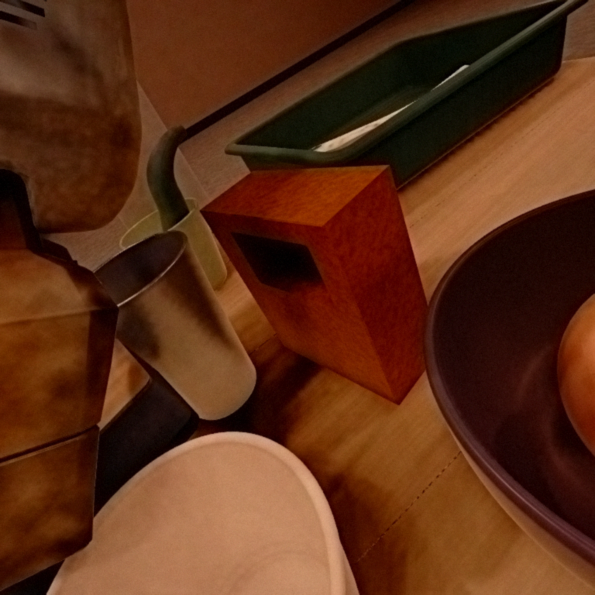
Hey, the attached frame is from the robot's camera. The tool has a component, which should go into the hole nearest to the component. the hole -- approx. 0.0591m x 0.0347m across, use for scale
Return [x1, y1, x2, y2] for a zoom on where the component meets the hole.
[50, 180, 400, 530]
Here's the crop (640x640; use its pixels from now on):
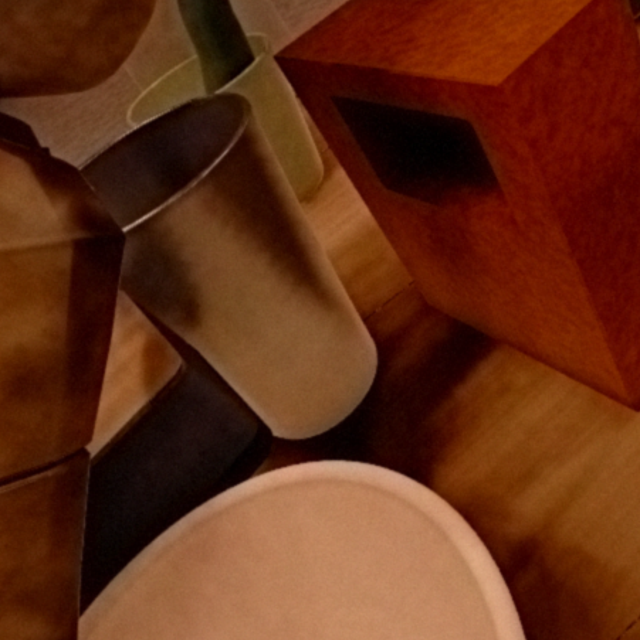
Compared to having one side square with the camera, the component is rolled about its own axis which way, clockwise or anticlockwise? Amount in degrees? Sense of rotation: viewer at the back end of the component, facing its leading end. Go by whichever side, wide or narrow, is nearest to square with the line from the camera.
30° clockwise
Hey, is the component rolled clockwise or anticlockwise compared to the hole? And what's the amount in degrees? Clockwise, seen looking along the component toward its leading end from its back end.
1° anticlockwise
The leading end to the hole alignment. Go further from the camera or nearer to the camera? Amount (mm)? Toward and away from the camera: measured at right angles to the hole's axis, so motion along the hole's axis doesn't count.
11.5 mm nearer
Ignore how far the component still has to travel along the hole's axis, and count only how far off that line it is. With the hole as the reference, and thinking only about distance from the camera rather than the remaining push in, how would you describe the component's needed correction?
Closer to the camera
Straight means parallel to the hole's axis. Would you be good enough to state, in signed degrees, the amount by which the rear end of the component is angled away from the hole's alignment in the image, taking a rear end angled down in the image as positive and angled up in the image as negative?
+4°
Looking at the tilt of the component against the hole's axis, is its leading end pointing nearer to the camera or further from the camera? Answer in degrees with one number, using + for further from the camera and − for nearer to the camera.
-3
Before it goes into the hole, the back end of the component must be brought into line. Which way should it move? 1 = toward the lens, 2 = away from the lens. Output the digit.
1
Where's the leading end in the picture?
(193,355)
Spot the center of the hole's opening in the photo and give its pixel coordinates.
(419,160)
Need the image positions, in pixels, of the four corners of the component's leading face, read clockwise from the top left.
(117,283), (198,350), (281,438), (186,362)
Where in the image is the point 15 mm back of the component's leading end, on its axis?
(144,406)
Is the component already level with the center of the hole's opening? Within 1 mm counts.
no
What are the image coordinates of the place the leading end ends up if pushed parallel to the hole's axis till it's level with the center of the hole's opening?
(402,166)
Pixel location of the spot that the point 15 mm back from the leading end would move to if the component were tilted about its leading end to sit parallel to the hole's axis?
(140,403)
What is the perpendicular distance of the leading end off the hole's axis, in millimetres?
11.7
